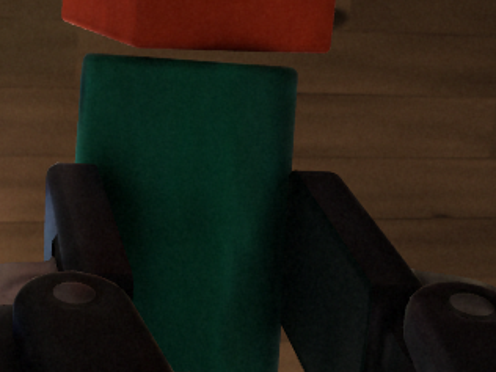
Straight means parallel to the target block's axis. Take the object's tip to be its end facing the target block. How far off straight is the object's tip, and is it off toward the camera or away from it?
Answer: 7.0°, away from the camera

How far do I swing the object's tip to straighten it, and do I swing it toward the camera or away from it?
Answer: 7.0°, toward the camera
